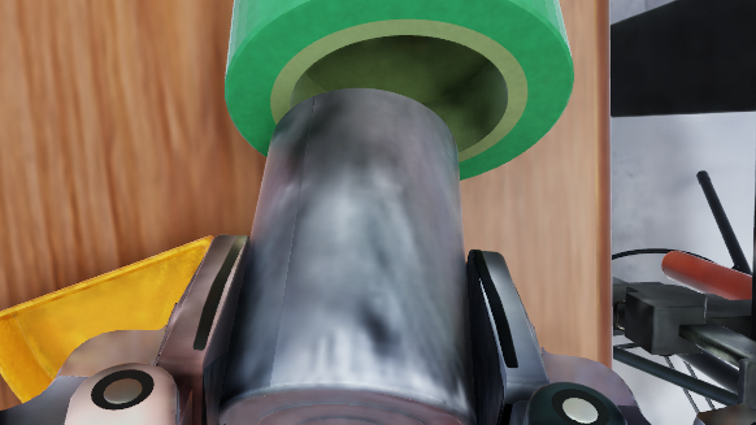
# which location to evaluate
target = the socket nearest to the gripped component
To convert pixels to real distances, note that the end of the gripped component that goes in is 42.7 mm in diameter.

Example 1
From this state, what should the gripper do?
Tilt the gripped component's rear end 3 degrees right and 11 degrees away from the camera, pivoting on its leading end. Shift the gripped component 8.2 mm right and 10.6 mm towards the camera. Then slide it straight in.
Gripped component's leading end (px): (363, 159)
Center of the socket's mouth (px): (398, 110)
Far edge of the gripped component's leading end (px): (366, 216)
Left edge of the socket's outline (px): (290, 114)
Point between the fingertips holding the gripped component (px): (354, 289)
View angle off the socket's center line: 54 degrees
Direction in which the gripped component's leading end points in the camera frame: [0.04, -0.77, 0.64]
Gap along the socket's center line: 5.6 mm
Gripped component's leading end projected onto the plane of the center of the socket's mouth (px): (363, 139)
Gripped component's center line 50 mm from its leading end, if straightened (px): (368, 386)
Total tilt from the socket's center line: 12 degrees
